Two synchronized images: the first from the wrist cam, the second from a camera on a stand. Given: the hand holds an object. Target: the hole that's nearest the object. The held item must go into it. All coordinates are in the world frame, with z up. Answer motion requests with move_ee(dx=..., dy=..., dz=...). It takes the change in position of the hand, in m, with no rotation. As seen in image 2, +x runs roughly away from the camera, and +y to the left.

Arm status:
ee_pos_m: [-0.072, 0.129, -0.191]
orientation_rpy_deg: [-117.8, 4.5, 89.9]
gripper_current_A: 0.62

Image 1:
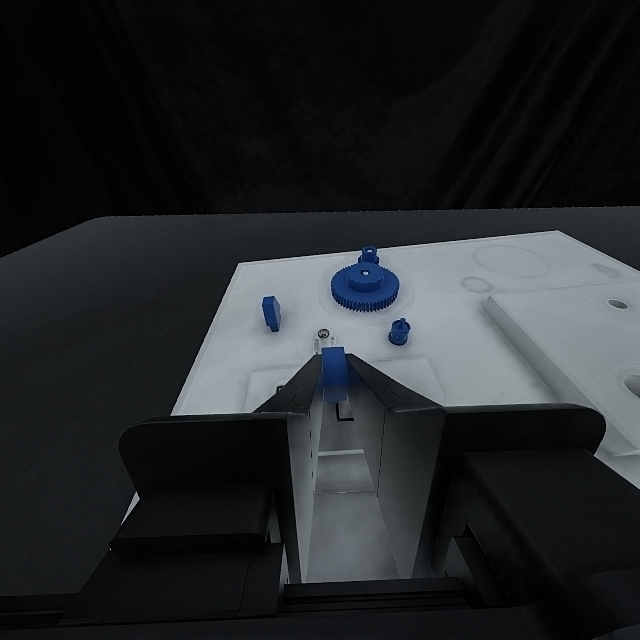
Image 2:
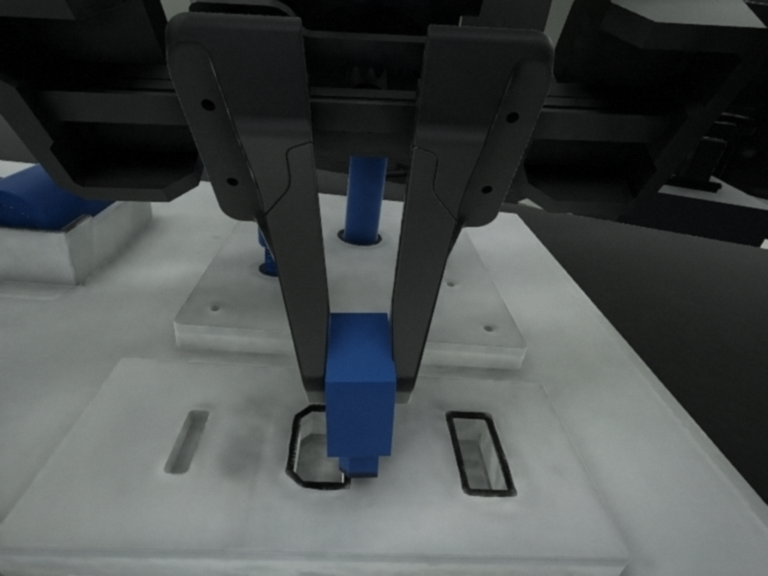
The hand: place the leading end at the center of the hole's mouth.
move_ee(dx=0.005, dy=0.008, dz=-0.005)
